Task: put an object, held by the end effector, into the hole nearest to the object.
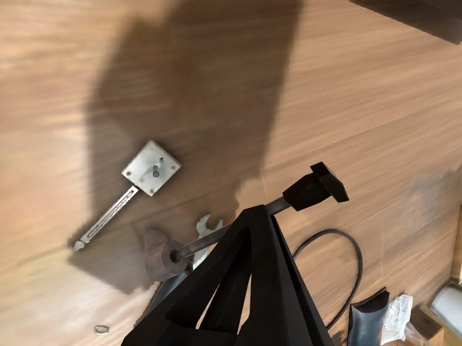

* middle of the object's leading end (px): (177, 255)
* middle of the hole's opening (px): (175, 256)
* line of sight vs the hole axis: 42°
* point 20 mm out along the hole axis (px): (196, 246)
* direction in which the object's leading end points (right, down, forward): [-0.80, 0.49, 0.33]
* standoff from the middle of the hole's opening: 2.0 mm
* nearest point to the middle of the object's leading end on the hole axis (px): (177, 255)
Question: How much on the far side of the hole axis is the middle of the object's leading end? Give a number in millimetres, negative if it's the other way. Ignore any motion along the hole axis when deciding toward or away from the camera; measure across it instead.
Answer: 0.0
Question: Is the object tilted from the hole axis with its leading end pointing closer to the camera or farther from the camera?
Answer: closer
